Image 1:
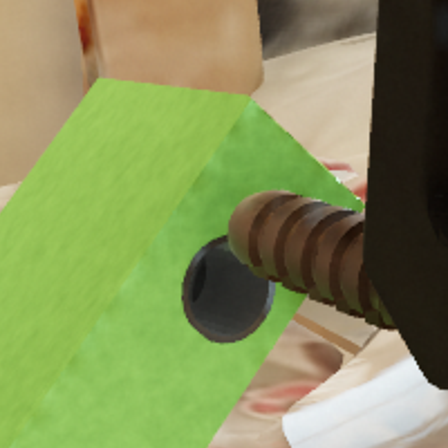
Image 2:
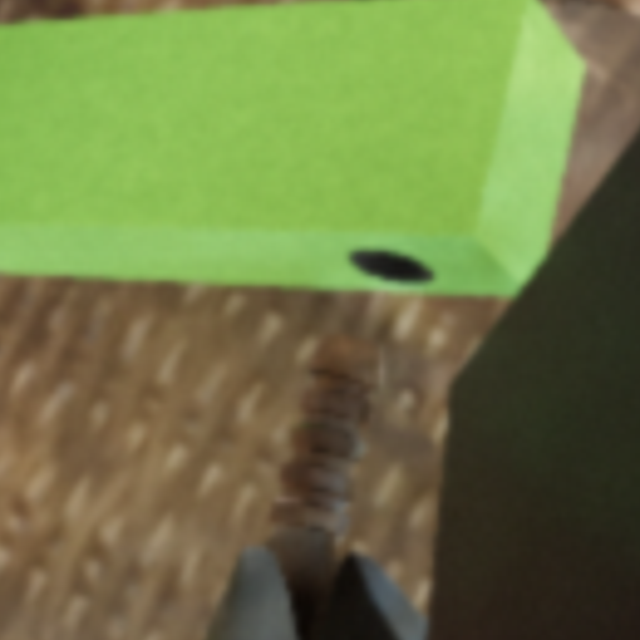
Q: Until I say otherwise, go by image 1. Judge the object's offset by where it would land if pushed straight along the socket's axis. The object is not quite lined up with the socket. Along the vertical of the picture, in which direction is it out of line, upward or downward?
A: Upward
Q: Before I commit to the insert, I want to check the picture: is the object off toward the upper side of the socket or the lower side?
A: It's off toward the upper side in the picture.
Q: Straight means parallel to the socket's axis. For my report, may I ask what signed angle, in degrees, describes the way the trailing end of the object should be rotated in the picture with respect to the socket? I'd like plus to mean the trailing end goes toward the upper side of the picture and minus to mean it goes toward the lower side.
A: +4.4°
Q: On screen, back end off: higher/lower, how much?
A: Lower, 4.4°
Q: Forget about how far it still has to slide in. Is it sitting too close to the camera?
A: Yes
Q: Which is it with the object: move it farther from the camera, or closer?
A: Move it farther from the camera, 7 mm.
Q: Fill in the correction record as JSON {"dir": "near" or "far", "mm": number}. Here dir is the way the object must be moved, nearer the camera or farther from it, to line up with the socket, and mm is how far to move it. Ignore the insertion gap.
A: {"dir": "far", "mm": 7}
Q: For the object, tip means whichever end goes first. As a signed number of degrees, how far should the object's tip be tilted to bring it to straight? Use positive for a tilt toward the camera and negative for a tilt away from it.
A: -3.1°
